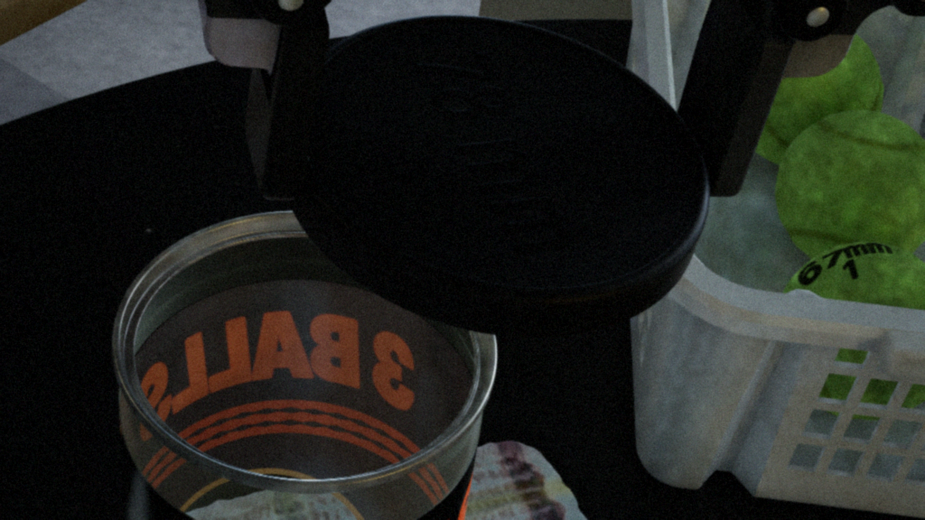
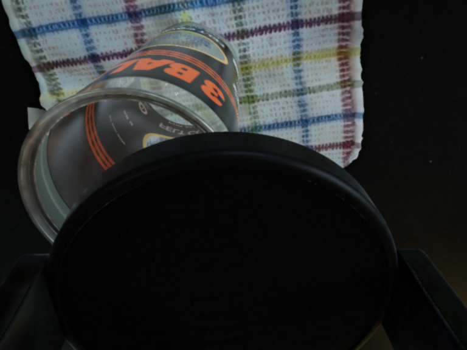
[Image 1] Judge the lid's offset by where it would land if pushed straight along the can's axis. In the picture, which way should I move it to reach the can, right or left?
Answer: left
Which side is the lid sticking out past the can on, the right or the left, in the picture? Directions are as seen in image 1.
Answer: right
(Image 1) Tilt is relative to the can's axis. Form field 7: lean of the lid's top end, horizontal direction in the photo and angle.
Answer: Right, 4°
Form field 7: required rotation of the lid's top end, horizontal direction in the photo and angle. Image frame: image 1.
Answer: Left, 4°
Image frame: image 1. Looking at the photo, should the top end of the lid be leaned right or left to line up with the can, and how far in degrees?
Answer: Left, 4°
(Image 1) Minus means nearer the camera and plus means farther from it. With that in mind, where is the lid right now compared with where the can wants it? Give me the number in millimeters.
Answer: +9.7 mm
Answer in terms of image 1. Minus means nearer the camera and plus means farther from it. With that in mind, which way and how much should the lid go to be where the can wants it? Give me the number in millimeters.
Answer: -9.7 mm
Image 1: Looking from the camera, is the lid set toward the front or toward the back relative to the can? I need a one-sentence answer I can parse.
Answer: It is set toward the back.
